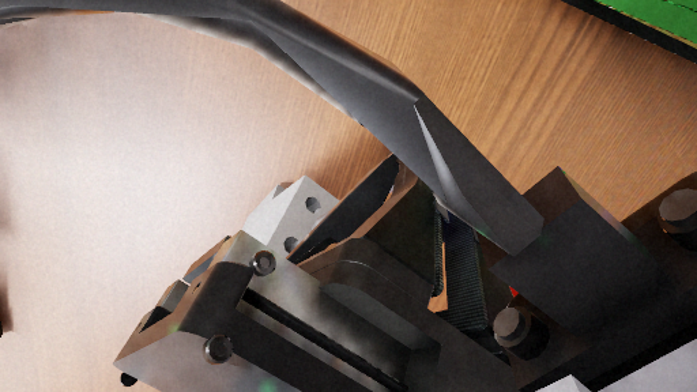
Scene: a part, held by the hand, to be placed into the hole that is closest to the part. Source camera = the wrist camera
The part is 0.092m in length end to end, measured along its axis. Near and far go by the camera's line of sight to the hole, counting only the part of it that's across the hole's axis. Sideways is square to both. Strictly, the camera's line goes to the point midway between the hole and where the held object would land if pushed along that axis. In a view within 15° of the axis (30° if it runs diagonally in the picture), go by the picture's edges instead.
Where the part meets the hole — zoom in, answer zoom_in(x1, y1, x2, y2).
zoom_in(230, 190, 370, 330)
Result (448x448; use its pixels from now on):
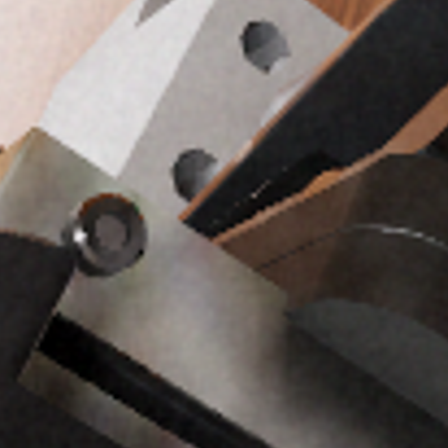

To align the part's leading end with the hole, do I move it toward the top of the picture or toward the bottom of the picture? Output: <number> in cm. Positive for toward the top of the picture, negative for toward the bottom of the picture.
-0.2

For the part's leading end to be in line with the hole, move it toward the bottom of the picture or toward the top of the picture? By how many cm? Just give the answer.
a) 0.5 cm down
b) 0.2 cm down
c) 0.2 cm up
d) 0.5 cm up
b

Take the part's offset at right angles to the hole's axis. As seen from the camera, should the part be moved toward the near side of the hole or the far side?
near

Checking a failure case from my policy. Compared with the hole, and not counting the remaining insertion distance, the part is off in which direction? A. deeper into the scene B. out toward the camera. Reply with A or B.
A

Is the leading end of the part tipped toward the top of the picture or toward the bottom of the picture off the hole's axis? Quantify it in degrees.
Hard to tell from this view: somewhere between 34° up and 11° down. A closer look or another angle would help.

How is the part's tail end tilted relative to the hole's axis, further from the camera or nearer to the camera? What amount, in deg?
Unclear from this view: somewhere between 14° nearer and 31° further. I'd look again from closer, or from another side.

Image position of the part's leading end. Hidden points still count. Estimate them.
(267, 124)

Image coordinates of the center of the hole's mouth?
(198, 177)

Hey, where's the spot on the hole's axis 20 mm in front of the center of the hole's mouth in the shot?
(262, 142)

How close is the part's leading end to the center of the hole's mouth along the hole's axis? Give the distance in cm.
1.3 cm

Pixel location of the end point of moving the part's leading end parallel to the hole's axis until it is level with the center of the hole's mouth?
(227, 147)
